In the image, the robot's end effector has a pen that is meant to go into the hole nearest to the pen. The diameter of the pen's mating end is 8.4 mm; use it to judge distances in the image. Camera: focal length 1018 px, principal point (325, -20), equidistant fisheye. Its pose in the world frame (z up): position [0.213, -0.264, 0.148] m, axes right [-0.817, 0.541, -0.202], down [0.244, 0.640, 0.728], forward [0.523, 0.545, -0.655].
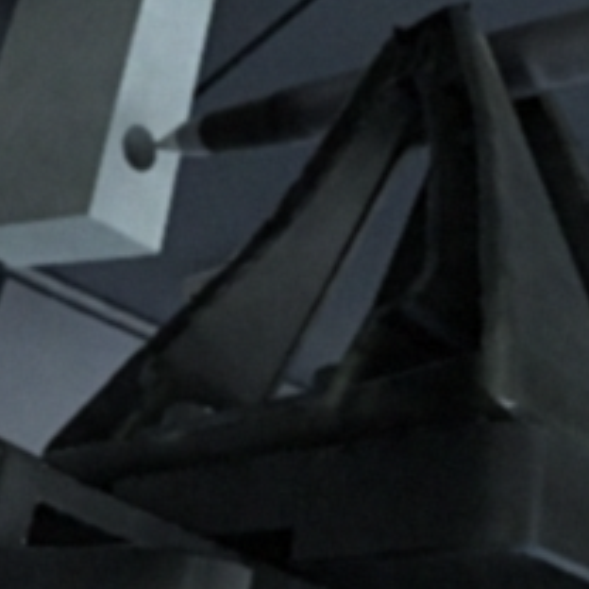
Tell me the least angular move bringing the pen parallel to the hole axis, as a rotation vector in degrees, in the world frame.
[0, -10, -12]

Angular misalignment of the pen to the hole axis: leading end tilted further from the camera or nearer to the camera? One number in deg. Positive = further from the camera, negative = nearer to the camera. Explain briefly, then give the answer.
Leading end at (150, 147)
50 mm back along its center line: (305, 112)
If it were straight, that would be at (355, 104)
The difference has a component of 41.9 px nearer to the camera
At about 3.2 px/mm, that's 41.9 / 3.2 = 13.1 mm
Its tail end leans asin(13.1 / 50) = 15° that way, so its leading end points further from the camera
=> +15

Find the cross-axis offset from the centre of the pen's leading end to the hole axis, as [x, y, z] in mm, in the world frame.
[0.0, -0.4, 0.1]

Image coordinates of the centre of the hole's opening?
(139, 148)

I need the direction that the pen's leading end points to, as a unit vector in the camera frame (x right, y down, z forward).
[-0.65, 0.24, 0.72]

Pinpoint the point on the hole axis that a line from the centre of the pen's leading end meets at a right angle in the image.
(149, 146)

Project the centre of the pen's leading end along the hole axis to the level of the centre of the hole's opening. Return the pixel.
(141, 148)
